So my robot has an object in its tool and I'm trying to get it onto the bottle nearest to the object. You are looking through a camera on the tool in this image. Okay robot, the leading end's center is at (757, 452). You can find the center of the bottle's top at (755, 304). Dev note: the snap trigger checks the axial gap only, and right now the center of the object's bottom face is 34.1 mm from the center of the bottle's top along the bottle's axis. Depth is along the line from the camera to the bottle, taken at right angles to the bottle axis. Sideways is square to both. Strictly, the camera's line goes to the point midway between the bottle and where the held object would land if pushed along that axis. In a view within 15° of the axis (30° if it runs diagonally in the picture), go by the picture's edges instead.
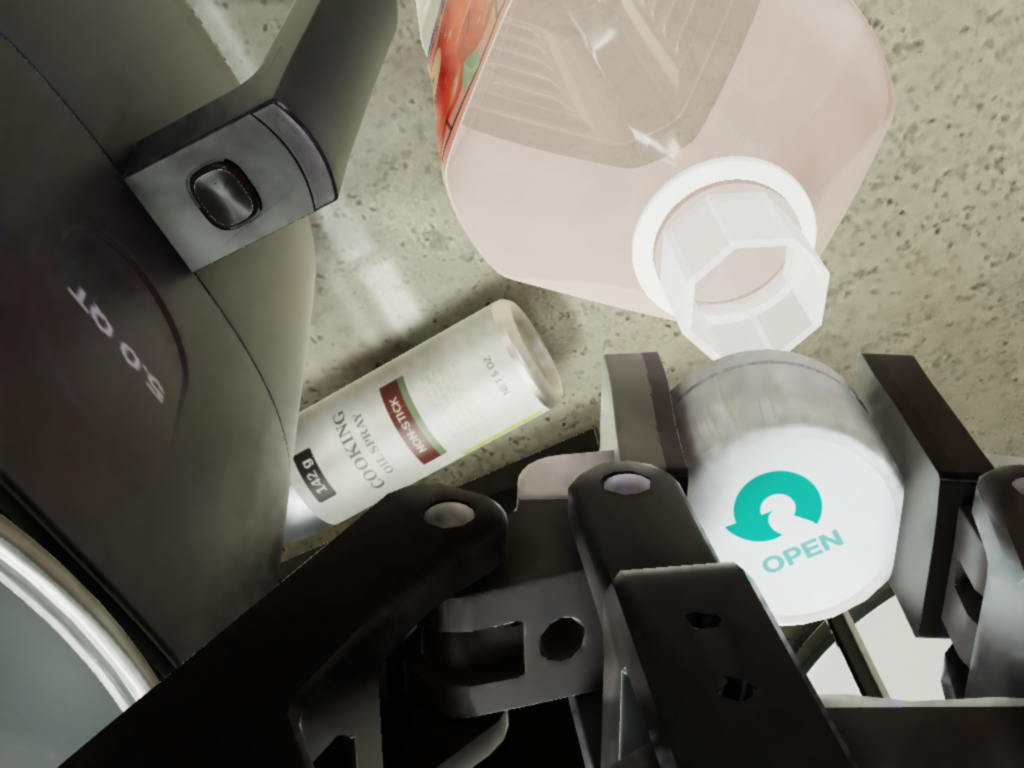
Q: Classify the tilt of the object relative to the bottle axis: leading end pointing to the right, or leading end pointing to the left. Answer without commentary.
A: right

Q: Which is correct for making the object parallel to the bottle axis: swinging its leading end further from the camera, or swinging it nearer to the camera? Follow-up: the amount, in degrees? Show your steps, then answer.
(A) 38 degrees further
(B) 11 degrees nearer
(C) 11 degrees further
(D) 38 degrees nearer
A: If it were straight, the object would be seen about 41° from end-on
It's seen about 30° from end-on
Its tail end leans 41 - 30 = 11° nearer to the camera, so its leading end points further from the camera
=> B

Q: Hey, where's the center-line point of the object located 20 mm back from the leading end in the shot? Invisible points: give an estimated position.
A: (782, 528)

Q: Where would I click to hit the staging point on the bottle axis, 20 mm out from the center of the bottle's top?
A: (793, 371)

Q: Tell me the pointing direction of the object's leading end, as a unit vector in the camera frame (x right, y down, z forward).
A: [0.03, -0.42, 0.91]

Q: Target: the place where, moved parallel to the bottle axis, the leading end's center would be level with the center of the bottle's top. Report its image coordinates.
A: (698, 326)

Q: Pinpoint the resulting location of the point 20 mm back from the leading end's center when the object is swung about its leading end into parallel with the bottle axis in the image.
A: (802, 548)

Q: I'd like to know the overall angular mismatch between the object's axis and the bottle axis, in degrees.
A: 12 degrees
